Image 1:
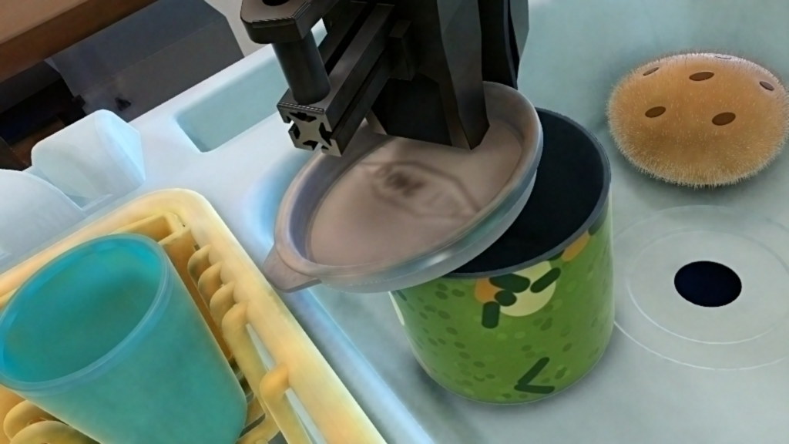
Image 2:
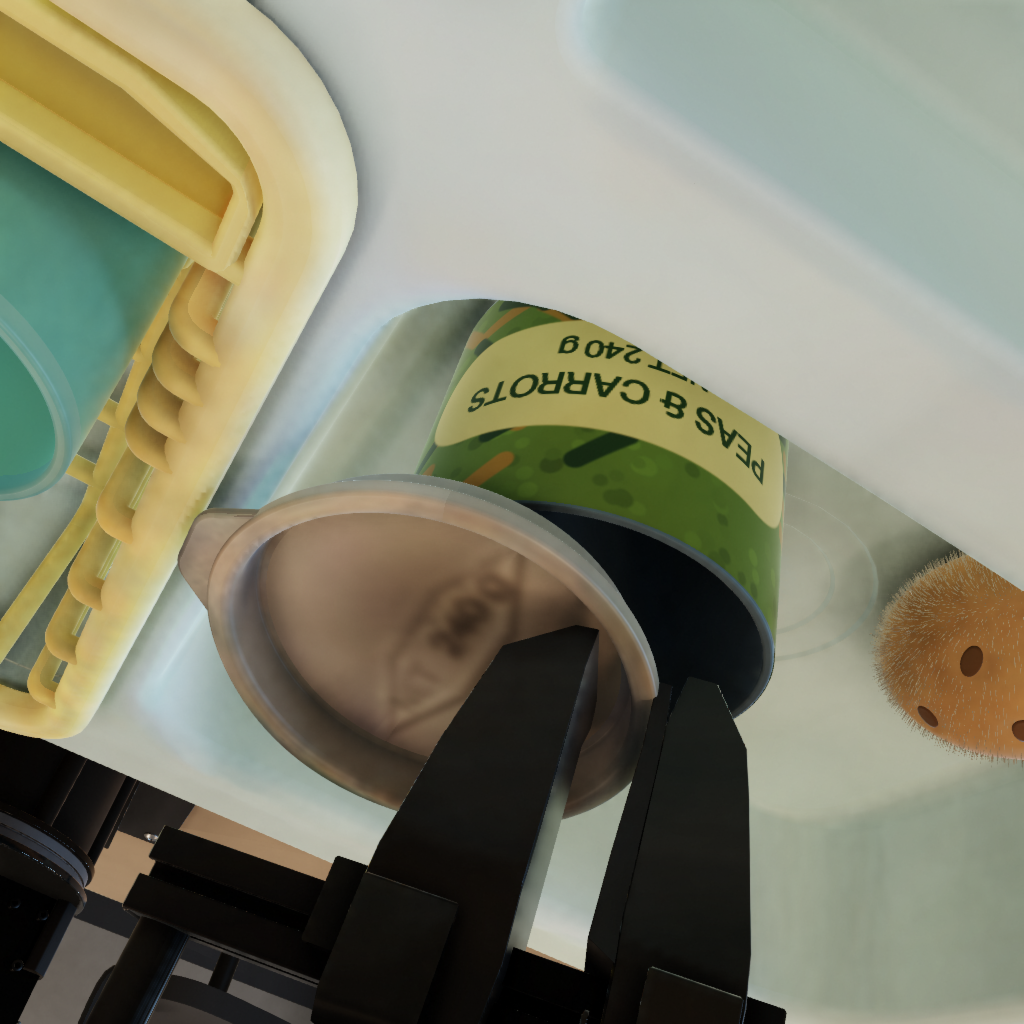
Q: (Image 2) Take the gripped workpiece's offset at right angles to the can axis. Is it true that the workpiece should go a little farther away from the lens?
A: Yes
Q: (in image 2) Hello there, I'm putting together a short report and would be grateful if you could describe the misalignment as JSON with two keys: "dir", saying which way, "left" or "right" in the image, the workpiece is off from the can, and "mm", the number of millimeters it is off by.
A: {"dir": "left", "mm": 18}
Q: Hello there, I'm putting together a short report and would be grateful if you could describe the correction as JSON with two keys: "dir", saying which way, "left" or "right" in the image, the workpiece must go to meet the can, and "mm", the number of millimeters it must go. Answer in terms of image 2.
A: {"dir": "right", "mm": 18}
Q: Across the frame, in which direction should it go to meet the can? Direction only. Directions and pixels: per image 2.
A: right
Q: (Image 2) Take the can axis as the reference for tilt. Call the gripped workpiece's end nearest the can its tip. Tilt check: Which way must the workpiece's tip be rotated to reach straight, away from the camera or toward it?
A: The tip must be rotated 12° toward the camera.
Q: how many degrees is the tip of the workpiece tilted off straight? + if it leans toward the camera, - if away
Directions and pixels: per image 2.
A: -12°
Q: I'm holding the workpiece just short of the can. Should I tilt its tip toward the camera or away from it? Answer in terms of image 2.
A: Toward the camera.
